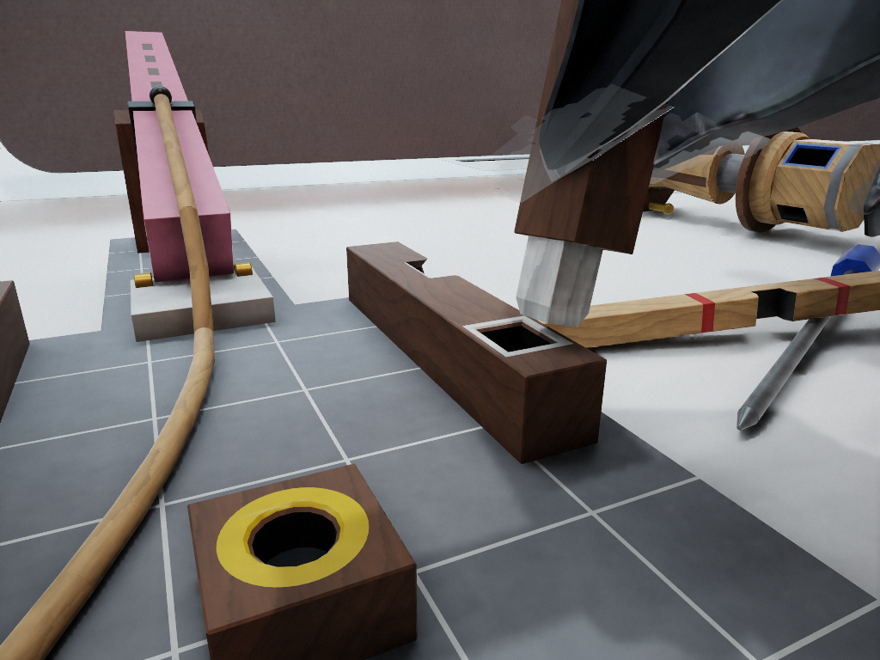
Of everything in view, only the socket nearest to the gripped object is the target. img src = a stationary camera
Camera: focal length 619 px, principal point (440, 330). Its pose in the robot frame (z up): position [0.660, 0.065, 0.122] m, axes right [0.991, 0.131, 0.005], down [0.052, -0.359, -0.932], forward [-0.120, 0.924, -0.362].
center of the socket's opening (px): (516, 334)
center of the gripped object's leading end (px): (548, 320)
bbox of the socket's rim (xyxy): [476, 320, 558, 350]
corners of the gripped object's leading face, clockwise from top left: (516, 312), (549, 317), (581, 327), (547, 323)
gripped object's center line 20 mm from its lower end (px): (569, 222)
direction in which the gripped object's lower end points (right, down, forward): [-0.19, 0.97, 0.15]
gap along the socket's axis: 3 mm
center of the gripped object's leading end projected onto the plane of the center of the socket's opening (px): (547, 335)
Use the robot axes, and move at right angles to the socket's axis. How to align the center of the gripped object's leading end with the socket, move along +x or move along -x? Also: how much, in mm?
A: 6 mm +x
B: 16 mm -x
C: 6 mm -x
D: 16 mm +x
C
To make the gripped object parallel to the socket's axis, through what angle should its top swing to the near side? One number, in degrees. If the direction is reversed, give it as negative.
14
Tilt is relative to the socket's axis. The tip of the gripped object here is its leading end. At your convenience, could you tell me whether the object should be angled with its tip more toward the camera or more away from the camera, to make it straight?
Away
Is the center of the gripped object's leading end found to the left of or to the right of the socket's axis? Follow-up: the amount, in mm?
6 mm right
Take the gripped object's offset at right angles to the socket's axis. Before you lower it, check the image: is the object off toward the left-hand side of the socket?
No
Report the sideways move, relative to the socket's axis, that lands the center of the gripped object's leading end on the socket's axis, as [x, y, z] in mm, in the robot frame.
[-6.3, -0.6, 0.0]
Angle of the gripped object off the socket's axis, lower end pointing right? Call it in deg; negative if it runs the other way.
-8
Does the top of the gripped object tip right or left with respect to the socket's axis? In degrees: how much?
8 deg right
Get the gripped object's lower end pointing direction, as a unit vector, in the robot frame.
[-0.15, -0.23, -0.96]
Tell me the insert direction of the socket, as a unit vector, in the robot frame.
[0.00, 0.00, -1.00]
